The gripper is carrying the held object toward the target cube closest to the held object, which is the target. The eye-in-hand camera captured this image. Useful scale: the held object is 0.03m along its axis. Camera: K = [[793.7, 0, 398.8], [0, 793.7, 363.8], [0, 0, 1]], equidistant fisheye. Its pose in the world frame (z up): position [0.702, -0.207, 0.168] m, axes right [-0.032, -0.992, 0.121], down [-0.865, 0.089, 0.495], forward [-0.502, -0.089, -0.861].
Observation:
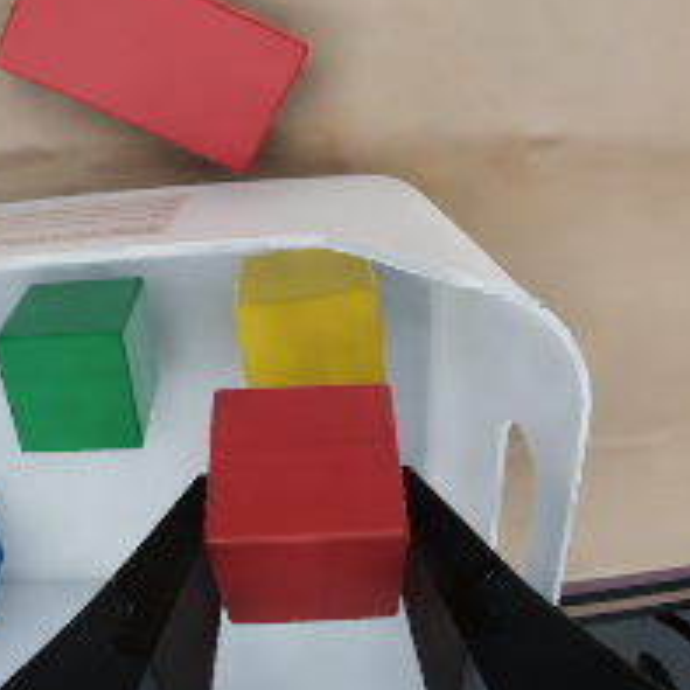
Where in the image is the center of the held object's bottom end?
(304, 437)
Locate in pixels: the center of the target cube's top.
(313, 363)
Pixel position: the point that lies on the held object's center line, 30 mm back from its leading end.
(310, 585)
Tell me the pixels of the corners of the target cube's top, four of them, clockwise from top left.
(230, 307), (378, 289), (390, 413), (254, 430)
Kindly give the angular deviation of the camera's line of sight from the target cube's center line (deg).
30 deg
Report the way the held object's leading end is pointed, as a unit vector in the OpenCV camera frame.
[-0.10, -0.73, 0.67]
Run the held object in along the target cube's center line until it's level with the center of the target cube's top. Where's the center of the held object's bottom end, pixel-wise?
(302, 363)
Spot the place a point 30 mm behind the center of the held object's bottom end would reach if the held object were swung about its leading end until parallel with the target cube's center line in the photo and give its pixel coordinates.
(309, 550)
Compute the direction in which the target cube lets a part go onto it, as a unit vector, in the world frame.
[0.00, 0.00, -1.00]
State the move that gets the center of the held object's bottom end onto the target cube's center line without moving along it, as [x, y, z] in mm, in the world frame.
[-0.2, -2.4, 0.0]
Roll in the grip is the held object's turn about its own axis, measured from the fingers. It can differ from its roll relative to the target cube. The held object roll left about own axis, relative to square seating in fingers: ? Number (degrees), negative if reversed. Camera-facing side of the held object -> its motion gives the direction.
-1
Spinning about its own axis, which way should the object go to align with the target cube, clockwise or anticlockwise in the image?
It should go anticlockwise.
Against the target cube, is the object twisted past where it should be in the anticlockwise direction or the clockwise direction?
clockwise
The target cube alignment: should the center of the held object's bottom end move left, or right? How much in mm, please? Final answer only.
right, 2 mm
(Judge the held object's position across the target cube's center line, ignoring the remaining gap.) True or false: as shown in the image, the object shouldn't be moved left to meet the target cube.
True
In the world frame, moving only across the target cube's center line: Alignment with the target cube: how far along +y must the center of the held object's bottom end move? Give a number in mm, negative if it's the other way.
-2
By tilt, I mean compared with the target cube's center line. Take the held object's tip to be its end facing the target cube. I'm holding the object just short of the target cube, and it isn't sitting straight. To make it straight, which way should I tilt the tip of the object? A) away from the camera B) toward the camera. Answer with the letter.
A
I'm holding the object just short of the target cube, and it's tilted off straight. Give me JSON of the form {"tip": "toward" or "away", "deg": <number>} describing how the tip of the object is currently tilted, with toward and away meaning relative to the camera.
{"tip": "toward", "deg": 18}
